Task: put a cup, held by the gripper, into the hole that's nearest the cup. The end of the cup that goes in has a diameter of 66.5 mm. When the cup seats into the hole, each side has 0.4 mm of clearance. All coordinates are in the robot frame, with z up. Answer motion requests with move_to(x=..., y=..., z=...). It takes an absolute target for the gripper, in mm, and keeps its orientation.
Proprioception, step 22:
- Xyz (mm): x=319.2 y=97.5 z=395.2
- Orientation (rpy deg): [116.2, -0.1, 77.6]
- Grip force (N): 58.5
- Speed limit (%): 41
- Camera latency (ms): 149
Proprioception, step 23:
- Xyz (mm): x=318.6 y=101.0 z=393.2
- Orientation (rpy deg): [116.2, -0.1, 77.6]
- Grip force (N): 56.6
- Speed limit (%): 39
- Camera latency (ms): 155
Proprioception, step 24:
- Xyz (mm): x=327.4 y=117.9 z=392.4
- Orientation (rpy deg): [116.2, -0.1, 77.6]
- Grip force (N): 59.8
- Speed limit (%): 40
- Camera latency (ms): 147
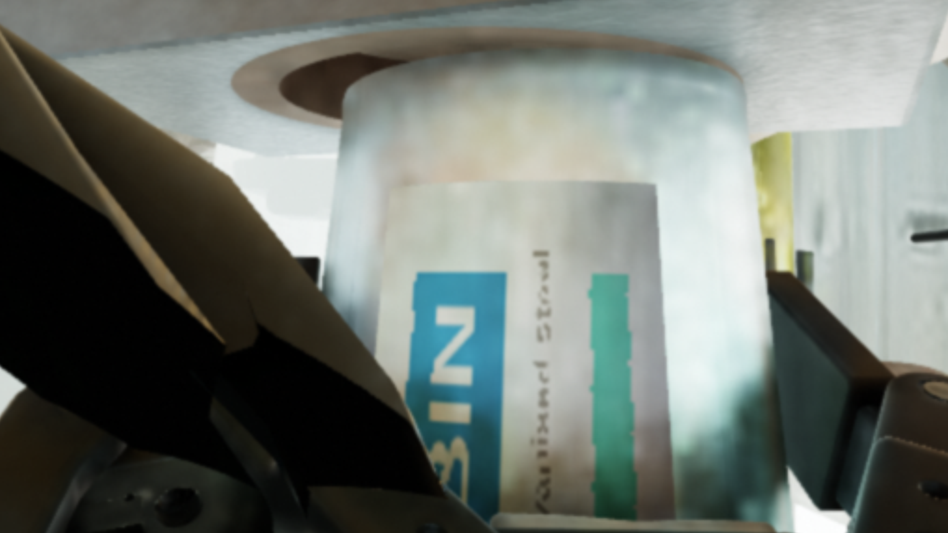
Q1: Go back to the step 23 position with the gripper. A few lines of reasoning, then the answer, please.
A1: Now at x=327.4 y=117.9 z=392.4
Move by x=-8.8 y=-16.9 z=0.8
x: 327.4 - 8.8 = 318.6
y: 117.9 - 16.9 = 101.0
z: 392.4 + 0.8 = 393.2
=> move_to(x=318.6, y=101.0, z=393.2)
